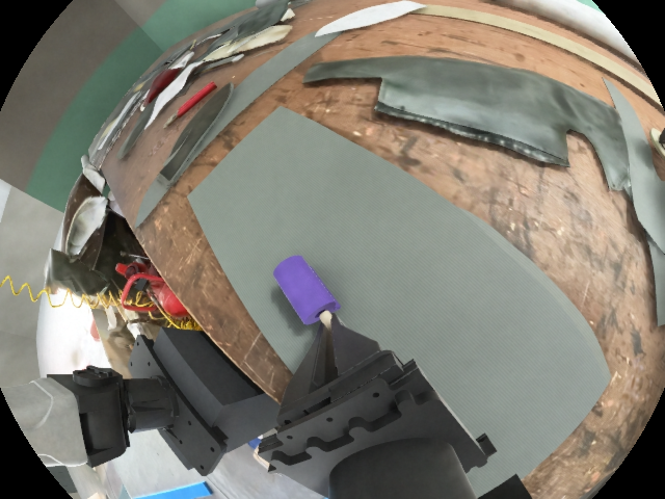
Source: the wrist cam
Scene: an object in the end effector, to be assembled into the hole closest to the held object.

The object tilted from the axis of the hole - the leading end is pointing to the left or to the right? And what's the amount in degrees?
1 degree right
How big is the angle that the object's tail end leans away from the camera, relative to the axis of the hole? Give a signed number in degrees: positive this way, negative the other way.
0
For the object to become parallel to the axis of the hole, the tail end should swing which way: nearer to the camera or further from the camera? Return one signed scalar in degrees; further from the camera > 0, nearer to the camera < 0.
0
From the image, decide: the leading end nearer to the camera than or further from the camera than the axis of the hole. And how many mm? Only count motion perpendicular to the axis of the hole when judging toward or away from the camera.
Hard to tell from this view: probably between 2.0 mm nearer and 10.0 mm further. A closer look or another angle would help.
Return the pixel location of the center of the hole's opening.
(320, 313)
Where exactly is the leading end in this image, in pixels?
(323, 312)
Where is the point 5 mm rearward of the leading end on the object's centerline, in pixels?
(327, 318)
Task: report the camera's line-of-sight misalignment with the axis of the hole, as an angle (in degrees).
75
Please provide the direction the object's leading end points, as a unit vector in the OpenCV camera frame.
[-0.56, -0.71, 0.43]
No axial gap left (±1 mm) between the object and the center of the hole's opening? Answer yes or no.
yes
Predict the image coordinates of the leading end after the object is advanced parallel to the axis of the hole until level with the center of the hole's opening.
(322, 312)
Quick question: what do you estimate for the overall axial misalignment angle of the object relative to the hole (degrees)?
1
